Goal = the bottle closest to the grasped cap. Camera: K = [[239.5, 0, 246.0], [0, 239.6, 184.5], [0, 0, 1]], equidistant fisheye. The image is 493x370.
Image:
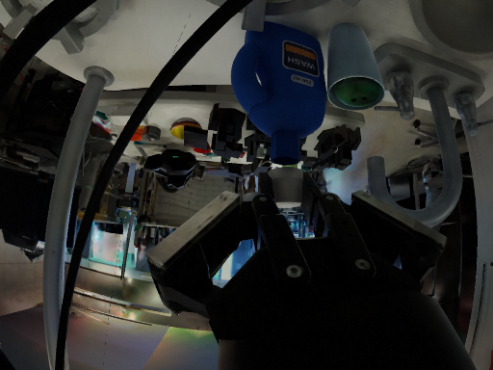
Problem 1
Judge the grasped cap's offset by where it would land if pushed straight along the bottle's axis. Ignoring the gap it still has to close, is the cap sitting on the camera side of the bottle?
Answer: No
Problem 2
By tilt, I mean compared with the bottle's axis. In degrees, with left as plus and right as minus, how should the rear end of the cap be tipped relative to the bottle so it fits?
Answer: +4°
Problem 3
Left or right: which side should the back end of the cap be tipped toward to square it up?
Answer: Left
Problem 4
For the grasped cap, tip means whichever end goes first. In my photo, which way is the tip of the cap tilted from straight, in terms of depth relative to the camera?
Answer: Away from the camera
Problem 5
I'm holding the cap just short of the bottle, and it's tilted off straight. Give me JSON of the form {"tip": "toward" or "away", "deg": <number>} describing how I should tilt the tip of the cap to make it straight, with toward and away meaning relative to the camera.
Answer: {"tip": "toward", "deg": 3}
